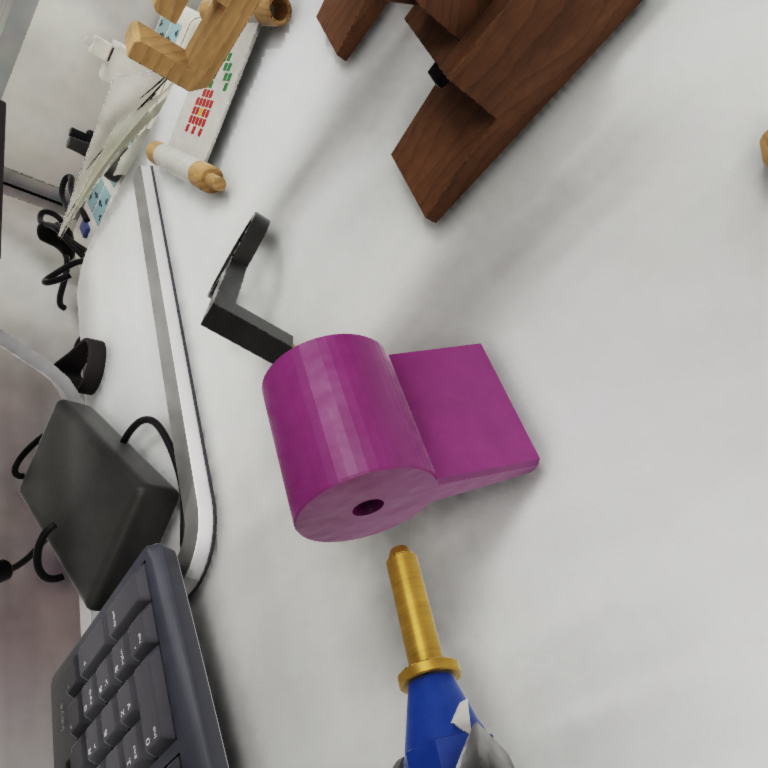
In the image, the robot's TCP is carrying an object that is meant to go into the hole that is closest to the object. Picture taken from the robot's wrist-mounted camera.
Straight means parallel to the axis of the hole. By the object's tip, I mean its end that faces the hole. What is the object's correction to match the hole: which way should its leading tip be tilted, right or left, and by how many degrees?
Left, 4 degrees
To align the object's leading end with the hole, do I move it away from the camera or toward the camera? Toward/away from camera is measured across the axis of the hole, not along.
toward
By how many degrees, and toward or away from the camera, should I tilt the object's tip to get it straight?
10 degrees, toward the camera.
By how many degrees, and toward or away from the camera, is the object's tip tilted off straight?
10 degrees, away from the camera.
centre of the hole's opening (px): (368, 507)
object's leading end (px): (398, 549)
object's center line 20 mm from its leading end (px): (417, 624)
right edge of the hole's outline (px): (383, 502)
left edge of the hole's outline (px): (352, 513)
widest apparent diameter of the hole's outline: 33 px
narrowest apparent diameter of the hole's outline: 13 px
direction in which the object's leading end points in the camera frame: [-0.20, -0.70, 0.69]
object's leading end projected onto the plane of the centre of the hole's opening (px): (384, 505)
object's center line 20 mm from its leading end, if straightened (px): (424, 627)
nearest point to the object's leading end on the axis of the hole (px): (382, 551)
